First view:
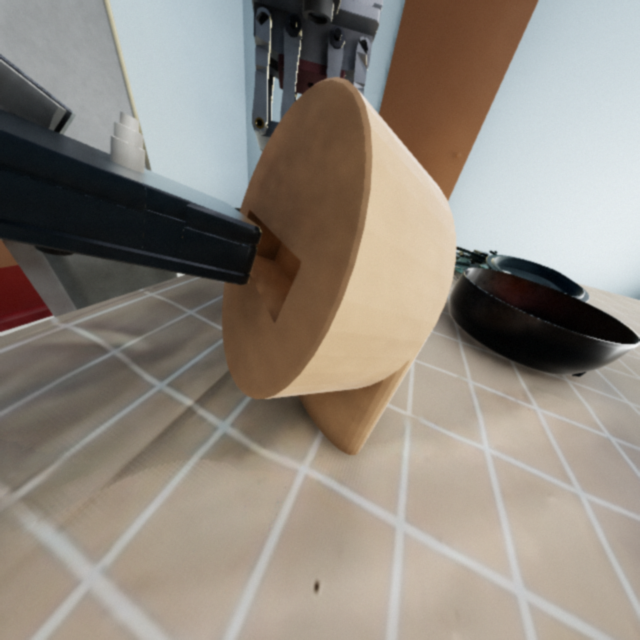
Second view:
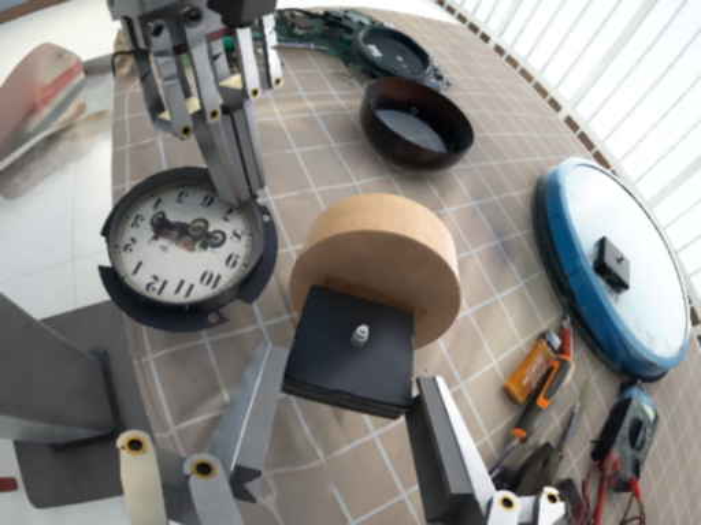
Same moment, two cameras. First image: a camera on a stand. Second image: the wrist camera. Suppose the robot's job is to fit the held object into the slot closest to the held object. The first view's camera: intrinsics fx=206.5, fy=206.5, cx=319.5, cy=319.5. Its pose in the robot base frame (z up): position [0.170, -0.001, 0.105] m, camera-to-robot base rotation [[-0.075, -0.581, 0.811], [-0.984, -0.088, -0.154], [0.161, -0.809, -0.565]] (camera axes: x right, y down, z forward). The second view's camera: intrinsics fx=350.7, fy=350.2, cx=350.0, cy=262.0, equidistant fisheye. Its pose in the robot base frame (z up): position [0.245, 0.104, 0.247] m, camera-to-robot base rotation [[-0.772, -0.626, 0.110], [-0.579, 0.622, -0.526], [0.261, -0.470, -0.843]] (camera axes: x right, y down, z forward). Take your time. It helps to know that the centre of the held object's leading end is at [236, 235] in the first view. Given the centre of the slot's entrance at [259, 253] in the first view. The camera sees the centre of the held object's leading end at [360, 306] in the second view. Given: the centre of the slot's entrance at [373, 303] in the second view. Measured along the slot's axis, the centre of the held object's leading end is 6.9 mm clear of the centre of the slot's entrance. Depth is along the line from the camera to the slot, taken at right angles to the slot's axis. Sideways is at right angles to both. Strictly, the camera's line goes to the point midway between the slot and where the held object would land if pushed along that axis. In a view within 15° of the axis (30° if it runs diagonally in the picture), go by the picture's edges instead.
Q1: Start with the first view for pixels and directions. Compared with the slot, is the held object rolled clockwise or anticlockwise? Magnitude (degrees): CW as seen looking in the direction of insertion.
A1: 4° anticlockwise
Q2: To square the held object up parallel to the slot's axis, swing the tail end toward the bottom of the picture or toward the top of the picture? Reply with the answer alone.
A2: Up
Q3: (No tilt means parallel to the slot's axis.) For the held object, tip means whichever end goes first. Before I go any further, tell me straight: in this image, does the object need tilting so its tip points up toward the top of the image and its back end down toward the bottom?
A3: No
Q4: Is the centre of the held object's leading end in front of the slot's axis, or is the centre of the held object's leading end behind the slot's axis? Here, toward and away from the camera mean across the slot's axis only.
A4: Behind
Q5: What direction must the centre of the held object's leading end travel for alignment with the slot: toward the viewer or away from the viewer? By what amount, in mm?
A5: 7 mm toward
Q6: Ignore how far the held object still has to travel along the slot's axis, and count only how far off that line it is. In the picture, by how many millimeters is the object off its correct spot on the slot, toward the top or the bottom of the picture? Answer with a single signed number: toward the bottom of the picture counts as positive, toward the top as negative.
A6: -3 mm
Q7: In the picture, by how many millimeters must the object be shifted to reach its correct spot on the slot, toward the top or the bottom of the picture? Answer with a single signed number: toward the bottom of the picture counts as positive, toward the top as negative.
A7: +3 mm
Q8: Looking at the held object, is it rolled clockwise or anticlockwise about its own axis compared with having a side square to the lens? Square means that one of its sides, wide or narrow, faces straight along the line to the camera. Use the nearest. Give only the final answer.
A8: Clockwise
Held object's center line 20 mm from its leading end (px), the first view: [164, 211]
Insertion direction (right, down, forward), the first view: [0.78, 0.13, 0.61]
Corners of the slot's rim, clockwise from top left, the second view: [327, 273], [429, 310], [414, 329], [318, 295]
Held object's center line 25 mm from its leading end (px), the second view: [354, 344]
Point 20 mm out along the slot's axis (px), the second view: [369, 331]
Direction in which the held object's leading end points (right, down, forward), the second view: [0.14, -0.65, 0.75]
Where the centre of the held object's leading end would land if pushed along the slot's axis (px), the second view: [361, 297]
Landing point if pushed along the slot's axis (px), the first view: [255, 242]
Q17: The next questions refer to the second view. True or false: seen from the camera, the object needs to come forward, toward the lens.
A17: False
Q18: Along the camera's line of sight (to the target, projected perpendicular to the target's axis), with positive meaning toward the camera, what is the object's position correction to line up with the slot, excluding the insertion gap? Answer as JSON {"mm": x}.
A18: {"mm": -3}
